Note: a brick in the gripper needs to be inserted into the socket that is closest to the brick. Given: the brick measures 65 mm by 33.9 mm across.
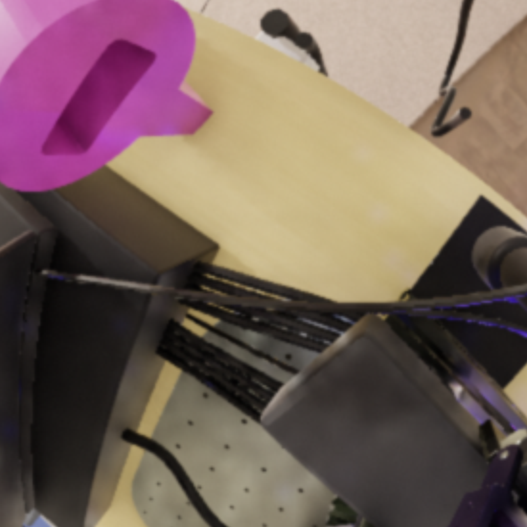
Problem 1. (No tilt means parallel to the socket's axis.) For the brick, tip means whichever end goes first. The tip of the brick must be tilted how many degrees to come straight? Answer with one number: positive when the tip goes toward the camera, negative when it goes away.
+6°

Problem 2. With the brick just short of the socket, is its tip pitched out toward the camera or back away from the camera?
Back away from the camera

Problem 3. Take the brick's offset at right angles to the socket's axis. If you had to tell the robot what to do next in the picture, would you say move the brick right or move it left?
I'd say move it right.

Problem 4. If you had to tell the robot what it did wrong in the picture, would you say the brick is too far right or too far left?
I'd say it's too far left.
